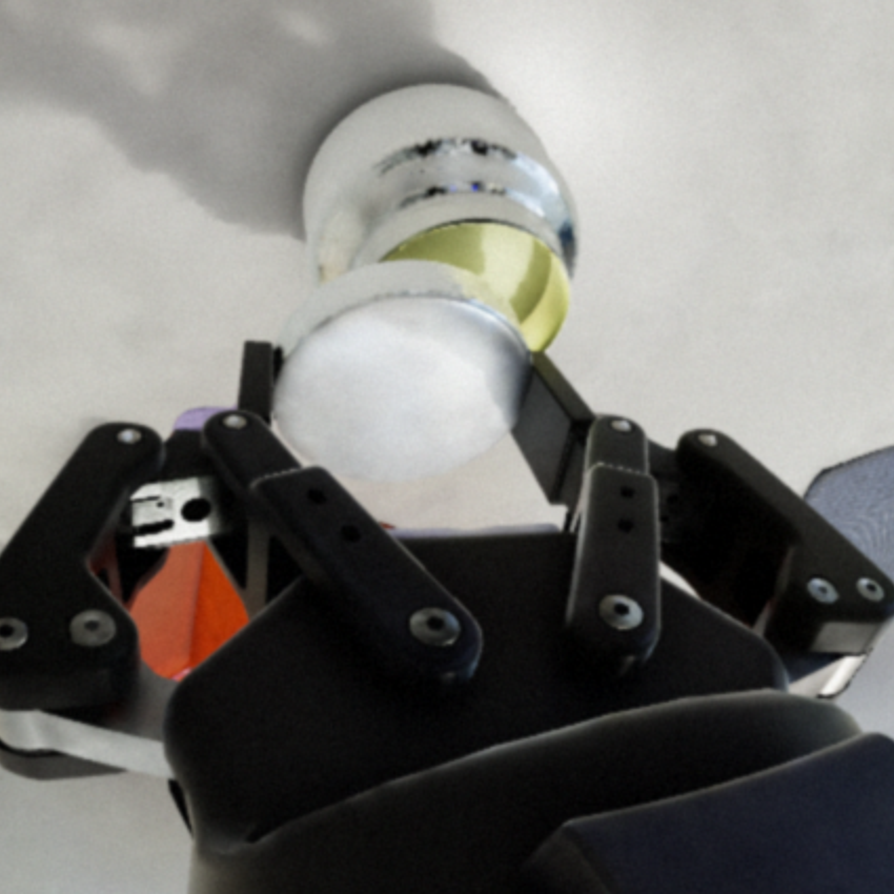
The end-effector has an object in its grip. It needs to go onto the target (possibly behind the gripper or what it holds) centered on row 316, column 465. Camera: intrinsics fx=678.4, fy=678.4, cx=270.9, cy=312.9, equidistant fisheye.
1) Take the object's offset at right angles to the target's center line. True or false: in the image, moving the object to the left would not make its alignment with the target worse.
False
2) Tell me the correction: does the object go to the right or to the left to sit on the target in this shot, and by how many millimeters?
To the right, 19.3 millimeters
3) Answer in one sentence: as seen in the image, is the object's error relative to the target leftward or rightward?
Its error is leftward.
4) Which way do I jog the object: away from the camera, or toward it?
toward
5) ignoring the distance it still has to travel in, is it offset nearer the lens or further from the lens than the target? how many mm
further from the lens, 3.0 mm
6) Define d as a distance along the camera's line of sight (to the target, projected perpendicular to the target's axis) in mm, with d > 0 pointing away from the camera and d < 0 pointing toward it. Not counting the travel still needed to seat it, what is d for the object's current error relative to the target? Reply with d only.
3.0
